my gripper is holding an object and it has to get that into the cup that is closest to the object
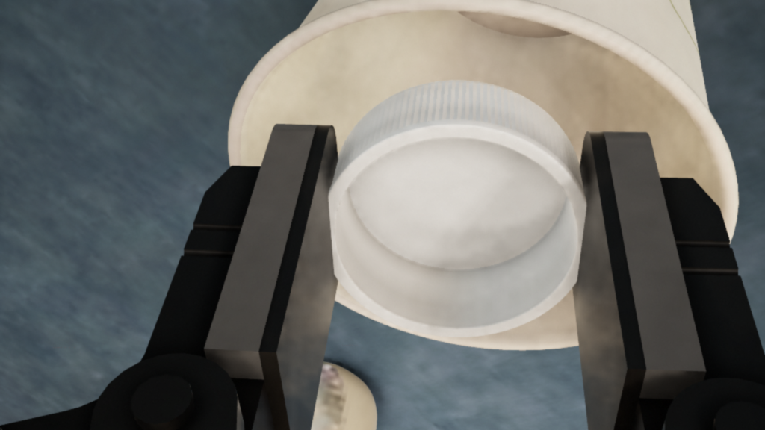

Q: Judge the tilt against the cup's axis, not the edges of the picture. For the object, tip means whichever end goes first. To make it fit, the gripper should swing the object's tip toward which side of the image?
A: Right
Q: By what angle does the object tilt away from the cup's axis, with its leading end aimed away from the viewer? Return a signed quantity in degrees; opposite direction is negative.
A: 12.5
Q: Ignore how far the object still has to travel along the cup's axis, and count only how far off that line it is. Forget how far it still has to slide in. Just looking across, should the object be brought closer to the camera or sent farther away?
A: farther away
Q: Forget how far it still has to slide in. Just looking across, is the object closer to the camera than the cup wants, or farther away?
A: closer
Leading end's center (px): [457, 178]
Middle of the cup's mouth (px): [467, 208]
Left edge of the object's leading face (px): [341, 159]
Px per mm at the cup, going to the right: 6.7
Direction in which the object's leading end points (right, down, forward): [0.09, -0.60, 0.80]
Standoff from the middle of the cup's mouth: 8 mm
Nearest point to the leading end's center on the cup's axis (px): [457, 249]
